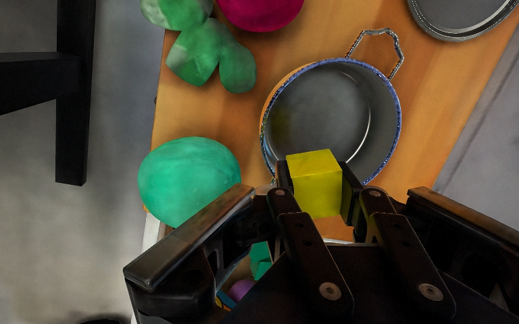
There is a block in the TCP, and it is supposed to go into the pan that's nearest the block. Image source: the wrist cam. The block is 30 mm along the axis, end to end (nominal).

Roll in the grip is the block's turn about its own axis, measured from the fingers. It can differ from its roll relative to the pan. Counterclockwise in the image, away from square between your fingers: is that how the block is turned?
Yes

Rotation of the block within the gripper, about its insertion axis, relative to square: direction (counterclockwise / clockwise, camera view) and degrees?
counterclockwise, 8°

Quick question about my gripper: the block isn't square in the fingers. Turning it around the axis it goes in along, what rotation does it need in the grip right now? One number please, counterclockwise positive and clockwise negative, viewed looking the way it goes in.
-8°

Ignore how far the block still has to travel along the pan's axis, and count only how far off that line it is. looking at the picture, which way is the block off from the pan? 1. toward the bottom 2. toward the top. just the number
1

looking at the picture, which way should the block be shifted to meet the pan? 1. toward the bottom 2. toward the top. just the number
2

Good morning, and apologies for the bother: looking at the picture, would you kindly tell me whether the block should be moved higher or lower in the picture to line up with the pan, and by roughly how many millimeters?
Higher, by 18 mm

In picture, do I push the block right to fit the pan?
Yes

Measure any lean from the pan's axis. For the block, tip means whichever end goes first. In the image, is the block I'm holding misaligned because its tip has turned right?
Yes
